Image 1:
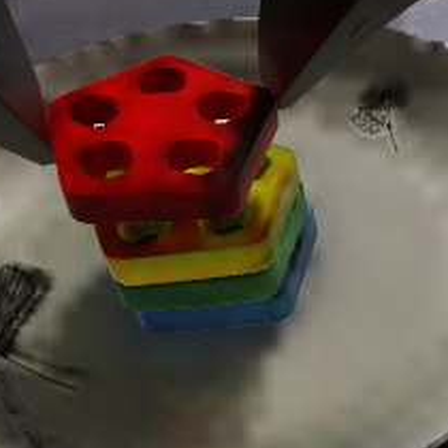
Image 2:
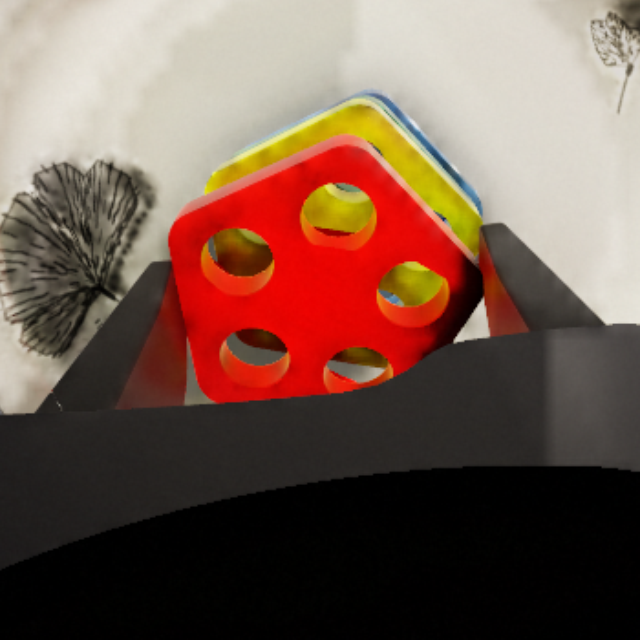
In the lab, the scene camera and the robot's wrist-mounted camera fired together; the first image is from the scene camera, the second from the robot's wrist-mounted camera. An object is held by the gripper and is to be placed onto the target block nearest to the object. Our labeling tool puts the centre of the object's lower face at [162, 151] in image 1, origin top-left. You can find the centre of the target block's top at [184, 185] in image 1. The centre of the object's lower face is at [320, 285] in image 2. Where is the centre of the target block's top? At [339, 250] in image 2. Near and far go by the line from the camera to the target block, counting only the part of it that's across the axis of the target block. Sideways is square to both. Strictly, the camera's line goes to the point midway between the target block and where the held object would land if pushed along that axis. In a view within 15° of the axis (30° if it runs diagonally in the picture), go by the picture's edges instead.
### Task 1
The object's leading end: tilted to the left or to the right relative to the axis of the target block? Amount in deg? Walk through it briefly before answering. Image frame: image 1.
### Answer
Leading end at [162, 151]
10 mm back along its center line: [153, 114]
If it were straight, that would be at [151, 113]
The difference has a component of 1.7 px to the right
At about 4.48 px/mm, that's 1.7 / 4.48 = 0.4 mm
Its tail end leans asin(0.4 / 10) = 2° that way, so its leading end points to the left
So: 2° left
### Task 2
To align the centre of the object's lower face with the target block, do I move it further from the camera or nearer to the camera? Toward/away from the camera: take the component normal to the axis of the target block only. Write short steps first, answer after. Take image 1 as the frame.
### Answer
Image 1: leading end at [162, 151], target block at [184, 185]
Image 2: leading end at [320, 285], target block at [339, 250]
Let g be the gap along the axis, d the offset away from image 1's camera, and s the offset to the right in image 1
s ≈ -3.0 mm
In image 1 it looks 8.3 mm out along the axis: 0.81 g + 0.58 d + 0.01 s = 8.3
In image 2 it looks 6.5 mm out along the axis: 0.33 g - 0.94 d - 0.12 s = 6.5
Solving: g = 12.0 mm, d = -2.3 mm
So: further
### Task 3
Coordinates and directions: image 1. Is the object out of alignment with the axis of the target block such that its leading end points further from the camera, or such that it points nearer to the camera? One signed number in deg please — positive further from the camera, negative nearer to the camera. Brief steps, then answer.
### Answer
If it were straight, the object would be seen about 57° from end-on
It's seen about 53° from end-on
Its tail end leans 57 - 53 = 4° nearer to the camera, so its leading end points further from the camera
So: 4
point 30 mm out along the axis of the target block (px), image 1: [156, 72]
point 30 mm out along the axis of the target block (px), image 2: [333, 314]
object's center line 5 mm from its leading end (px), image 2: [320, 297]
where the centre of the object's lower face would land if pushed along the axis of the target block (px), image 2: [324, 262]
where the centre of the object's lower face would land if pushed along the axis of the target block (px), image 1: [174, 193]
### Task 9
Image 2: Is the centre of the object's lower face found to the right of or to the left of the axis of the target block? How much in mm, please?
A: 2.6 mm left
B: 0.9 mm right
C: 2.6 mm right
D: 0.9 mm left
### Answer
A
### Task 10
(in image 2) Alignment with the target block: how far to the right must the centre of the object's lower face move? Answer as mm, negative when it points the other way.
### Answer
2.6
